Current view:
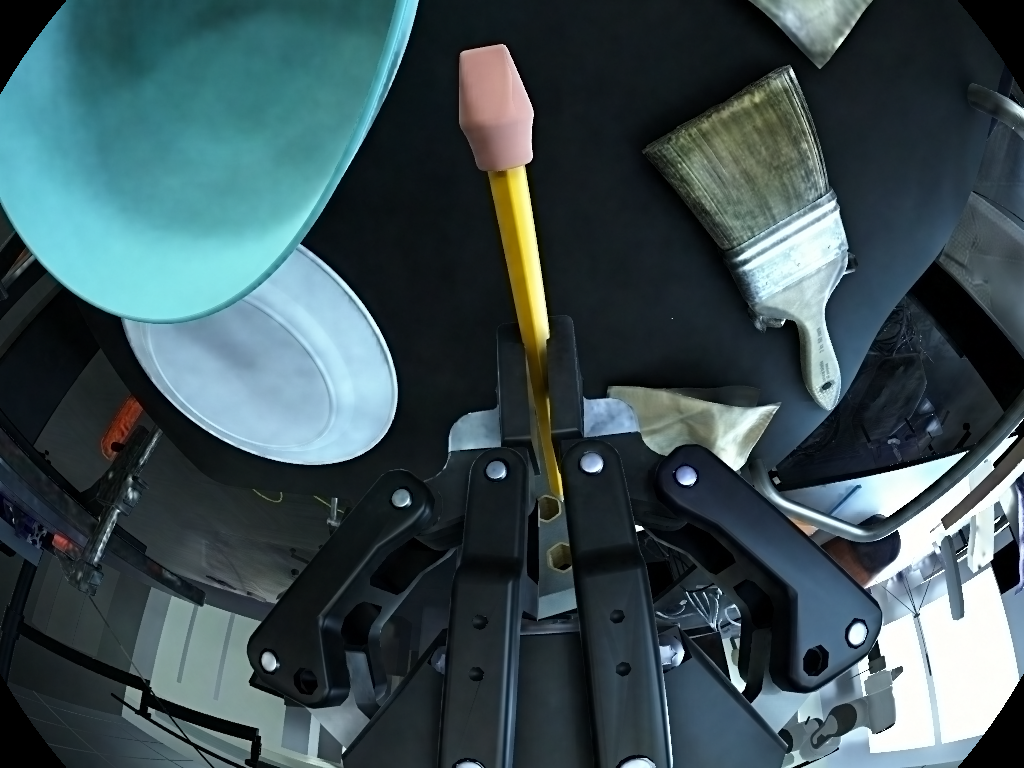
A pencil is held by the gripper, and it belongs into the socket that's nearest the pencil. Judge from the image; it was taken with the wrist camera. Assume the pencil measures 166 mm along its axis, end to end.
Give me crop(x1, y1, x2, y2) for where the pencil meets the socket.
crop(510, 460, 610, 560)
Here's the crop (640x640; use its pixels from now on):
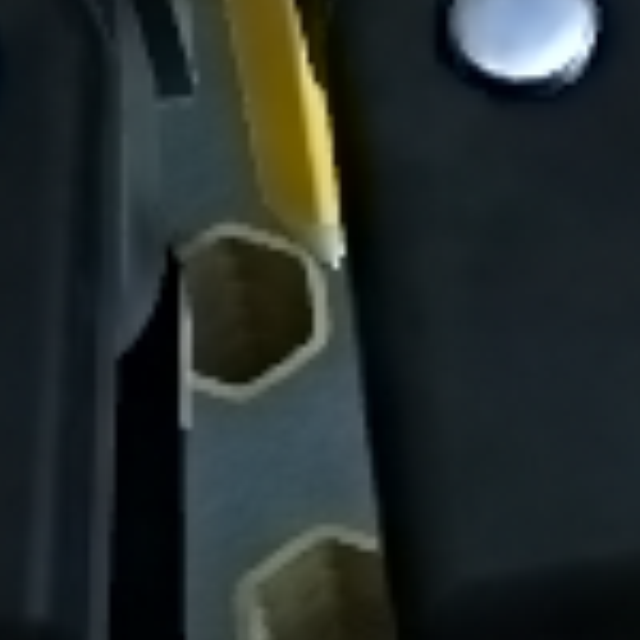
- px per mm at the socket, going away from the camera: 12.0
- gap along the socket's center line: 8.9 mm
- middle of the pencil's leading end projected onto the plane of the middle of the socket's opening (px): [338, 321]
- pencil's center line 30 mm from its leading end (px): [297, 56]
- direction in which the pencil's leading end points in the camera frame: [0.16, 0.66, 0.73]
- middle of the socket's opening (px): [233, 309]
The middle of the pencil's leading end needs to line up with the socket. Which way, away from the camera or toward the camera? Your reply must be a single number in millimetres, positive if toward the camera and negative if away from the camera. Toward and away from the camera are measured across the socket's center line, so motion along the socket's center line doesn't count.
-2.9
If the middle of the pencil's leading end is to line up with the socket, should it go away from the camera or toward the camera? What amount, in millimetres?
away, 2.9 mm
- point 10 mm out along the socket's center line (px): [216, 247]
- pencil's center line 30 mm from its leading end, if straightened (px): [284, 38]
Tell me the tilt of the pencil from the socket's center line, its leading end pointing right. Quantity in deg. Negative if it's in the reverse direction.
-1
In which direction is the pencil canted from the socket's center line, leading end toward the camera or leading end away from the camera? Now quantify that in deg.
away, 3°
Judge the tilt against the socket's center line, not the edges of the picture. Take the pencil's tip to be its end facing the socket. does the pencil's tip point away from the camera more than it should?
yes
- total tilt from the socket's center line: 3°
